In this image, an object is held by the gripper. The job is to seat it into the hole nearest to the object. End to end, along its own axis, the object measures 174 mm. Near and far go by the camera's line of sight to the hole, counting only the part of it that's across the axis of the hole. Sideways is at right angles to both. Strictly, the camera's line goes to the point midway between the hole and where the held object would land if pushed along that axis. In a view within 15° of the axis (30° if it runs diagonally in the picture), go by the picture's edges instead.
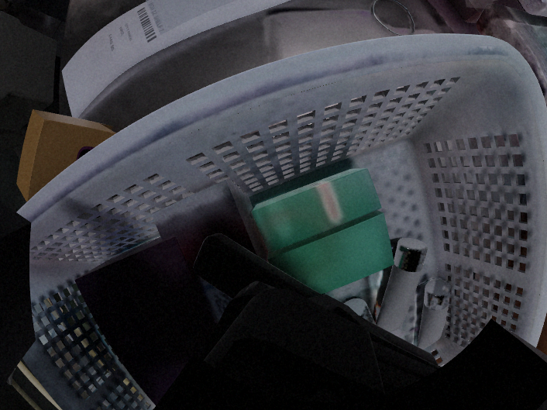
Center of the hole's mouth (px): (85, 165)
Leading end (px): (202, 250)
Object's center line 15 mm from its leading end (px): (226, 266)
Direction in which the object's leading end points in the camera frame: [-0.86, -0.49, 0.16]
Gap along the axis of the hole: 118.8 mm
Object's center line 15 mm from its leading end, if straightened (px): (226, 266)
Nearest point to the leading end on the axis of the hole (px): (202, 254)
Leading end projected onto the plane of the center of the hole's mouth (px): (84, 161)
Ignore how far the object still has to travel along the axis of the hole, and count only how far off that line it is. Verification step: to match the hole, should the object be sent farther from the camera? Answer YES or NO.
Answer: YES
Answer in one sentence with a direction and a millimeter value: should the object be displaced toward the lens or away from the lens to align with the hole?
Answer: It should be displaced 3.2 mm away from the lens.
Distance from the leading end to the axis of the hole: 3.6 mm
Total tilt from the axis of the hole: 0°
